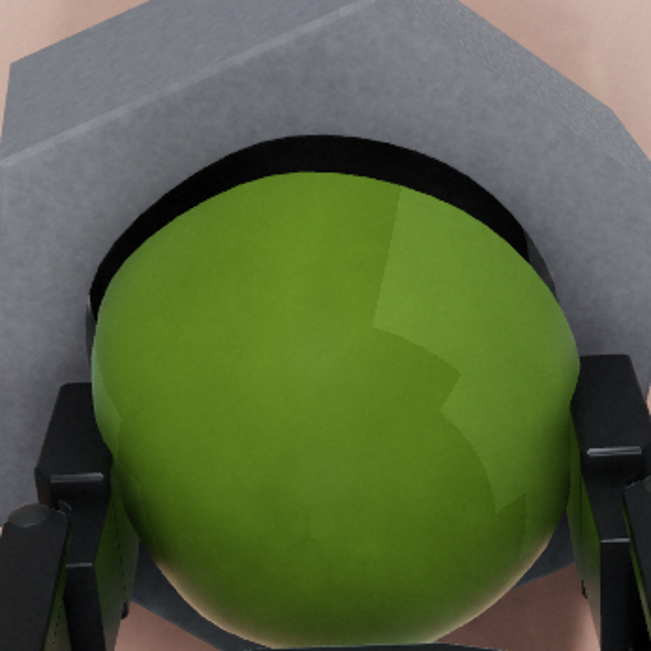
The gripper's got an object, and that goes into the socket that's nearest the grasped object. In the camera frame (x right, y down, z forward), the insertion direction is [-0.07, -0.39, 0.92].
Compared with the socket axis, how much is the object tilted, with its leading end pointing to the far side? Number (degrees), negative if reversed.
-3
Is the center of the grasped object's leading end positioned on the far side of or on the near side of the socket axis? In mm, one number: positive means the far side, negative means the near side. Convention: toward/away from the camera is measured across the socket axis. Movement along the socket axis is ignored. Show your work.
Leading end at (335, 396), socket at (325, 368)
Gap along the axis ≈ 5.9 mm
Pushed straight in, it lands at (329, 371)
Its miss has a component of 4.0 px to the far side
Scale that way ≈ 7.8 px/mm
Offset = 4.0 / 7.8 = 0.5 mm
So: 0.5
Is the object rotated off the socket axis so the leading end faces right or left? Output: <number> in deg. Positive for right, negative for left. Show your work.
Leading end at (335, 396)
20 mm back along its center line: (324, 506)
If it were straight, that would be at (359, 492)
The difference has a component of 37.6 px left
At about 9.96 px/mm, that's 37.6 / 9.96 = 3.8 mm
Its rear end leans asin(3.8 / 20) = 11° that way, so its leading end points right
So: 11
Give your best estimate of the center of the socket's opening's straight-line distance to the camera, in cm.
21.2 cm
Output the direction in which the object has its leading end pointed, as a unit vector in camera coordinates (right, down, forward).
[0.11, -0.47, 0.88]
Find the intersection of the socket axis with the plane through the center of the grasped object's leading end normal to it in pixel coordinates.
(331, 393)
